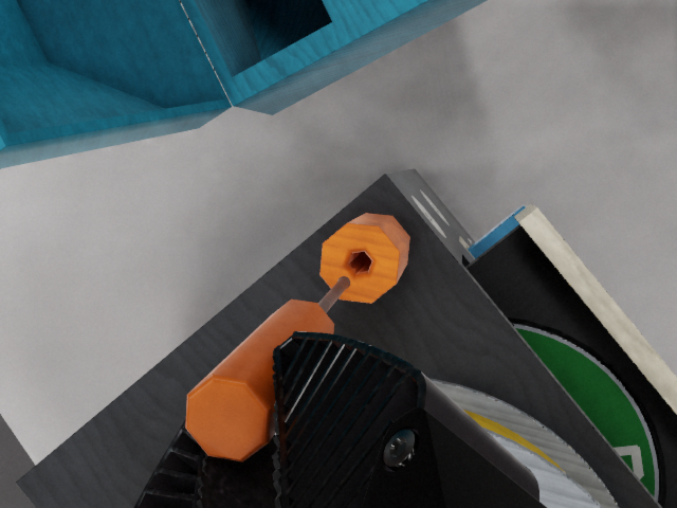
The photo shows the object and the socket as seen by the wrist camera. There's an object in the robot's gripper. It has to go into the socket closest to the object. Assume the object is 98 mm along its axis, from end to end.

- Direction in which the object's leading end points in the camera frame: [0.20, -0.19, 0.96]
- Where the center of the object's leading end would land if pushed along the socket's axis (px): (348, 277)
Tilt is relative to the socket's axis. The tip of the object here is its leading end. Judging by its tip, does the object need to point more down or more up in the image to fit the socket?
down
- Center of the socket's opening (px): (359, 263)
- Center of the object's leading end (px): (345, 281)
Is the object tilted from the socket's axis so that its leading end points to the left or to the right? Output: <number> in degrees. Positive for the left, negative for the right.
-3
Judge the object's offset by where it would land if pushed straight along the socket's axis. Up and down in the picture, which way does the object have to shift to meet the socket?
Up
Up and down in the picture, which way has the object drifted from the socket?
Down
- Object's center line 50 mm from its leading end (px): (300, 333)
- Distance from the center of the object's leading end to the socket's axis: 5.1 mm
